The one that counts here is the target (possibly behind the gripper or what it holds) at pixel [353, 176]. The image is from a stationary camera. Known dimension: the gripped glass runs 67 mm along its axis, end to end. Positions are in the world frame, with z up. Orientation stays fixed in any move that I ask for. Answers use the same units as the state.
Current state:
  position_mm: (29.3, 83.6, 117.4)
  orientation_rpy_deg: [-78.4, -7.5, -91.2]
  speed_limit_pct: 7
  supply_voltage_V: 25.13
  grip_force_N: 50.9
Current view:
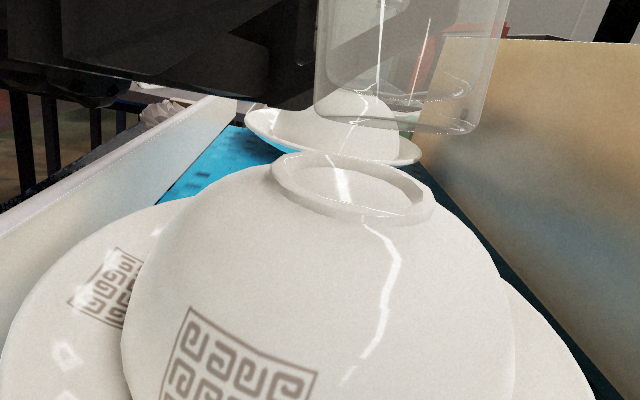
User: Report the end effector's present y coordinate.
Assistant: 83.6 mm

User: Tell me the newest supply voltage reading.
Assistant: 25.13 V

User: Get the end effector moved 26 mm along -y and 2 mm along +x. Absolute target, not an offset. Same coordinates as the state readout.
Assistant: (31.3, 57.6, 117.4)
